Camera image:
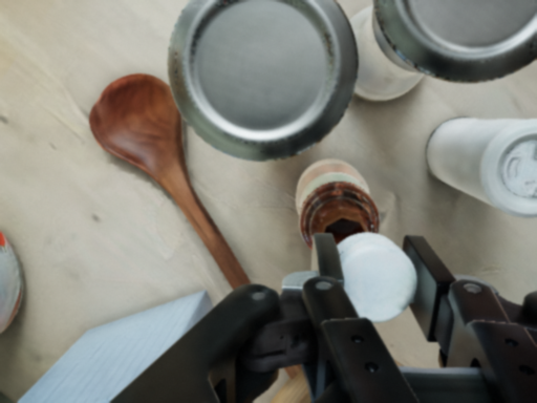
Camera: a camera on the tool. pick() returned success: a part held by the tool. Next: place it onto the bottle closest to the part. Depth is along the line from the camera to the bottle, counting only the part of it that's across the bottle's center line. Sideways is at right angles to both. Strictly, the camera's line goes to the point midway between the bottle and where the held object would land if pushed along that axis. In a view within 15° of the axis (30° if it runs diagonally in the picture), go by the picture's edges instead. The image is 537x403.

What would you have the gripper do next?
Swing the part's rear end 5 deg left and 2 deg away from the camera, pivoting on its leading end. Shift the part 4.1 mm left and 3.1 mm towards the camera. Then push it straight on.

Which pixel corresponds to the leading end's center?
(365, 270)

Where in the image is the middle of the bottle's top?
(344, 240)

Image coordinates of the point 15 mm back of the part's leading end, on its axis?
(374, 281)

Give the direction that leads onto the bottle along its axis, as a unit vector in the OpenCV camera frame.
[0.08, -0.19, 0.98]

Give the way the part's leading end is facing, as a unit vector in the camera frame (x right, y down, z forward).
[0.01, -0.12, 0.99]

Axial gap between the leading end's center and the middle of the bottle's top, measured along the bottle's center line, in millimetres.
35.9 mm

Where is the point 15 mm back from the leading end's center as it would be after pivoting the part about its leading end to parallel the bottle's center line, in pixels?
(371, 284)

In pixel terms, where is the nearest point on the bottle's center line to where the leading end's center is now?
(352, 266)

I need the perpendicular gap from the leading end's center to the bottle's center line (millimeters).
5.2
